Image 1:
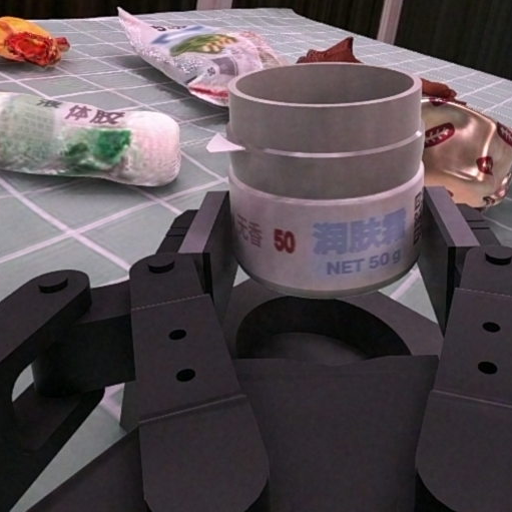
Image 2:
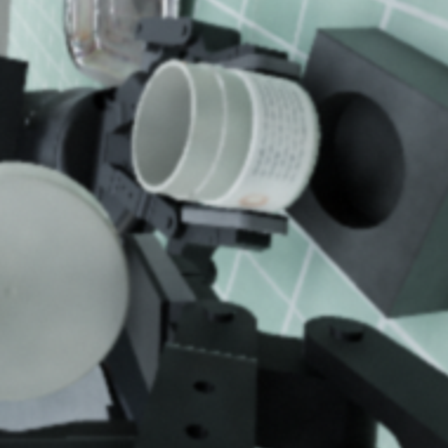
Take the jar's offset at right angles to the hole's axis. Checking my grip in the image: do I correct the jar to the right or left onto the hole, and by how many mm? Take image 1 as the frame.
Right, 6 mm

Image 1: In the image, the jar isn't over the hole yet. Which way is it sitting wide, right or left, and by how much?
Left, 6 mm

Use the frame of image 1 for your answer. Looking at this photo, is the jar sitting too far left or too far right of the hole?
It's sitting too far left.

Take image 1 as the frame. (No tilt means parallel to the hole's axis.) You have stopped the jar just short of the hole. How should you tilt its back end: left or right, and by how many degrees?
Right, 13°
